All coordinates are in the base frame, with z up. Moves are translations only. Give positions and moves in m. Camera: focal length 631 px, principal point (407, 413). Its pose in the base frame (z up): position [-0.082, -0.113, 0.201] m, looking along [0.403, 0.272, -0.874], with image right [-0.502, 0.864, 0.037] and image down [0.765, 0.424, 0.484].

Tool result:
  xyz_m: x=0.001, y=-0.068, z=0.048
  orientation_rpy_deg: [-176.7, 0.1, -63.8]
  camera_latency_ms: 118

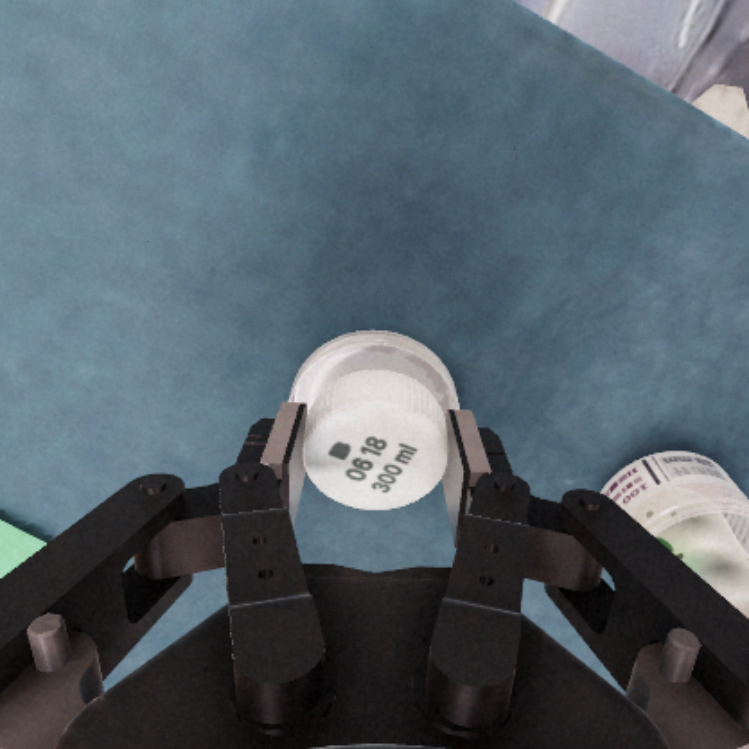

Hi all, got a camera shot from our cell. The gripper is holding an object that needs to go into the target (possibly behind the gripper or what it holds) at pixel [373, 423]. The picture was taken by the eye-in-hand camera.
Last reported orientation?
[-176.7, 0.1, -63.8]

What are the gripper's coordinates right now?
x=0.001, y=-0.068, z=0.048

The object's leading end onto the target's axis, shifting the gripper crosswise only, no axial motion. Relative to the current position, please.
x=0.014, y=0.006, z=0.000
